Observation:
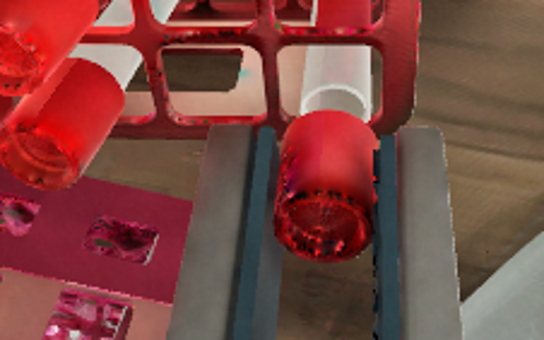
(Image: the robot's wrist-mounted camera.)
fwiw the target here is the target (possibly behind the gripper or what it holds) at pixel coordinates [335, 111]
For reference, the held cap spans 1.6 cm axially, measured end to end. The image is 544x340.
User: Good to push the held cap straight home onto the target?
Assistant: No. Move the held cap 0.5 mm to the right and 2.2 mm nearer to the camera. Then slide it straight on.
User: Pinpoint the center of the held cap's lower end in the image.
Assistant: (330, 144)
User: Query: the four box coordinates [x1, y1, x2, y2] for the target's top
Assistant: [299, 83, 371, 138]
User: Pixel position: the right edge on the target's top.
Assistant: (371, 114)
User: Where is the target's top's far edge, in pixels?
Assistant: (333, 138)
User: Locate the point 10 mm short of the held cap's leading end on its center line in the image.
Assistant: (326, 194)
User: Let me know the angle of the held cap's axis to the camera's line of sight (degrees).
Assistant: 44
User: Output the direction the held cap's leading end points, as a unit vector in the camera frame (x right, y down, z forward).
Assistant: [0.08, -0.53, 0.85]
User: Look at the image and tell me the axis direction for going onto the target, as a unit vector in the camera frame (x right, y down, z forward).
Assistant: [0.07, -0.55, 0.83]
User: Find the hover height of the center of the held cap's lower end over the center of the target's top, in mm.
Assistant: 4.9
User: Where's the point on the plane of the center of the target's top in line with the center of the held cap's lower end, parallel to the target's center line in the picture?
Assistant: (331, 122)
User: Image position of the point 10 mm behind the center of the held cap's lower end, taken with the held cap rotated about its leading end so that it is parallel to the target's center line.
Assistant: (327, 196)
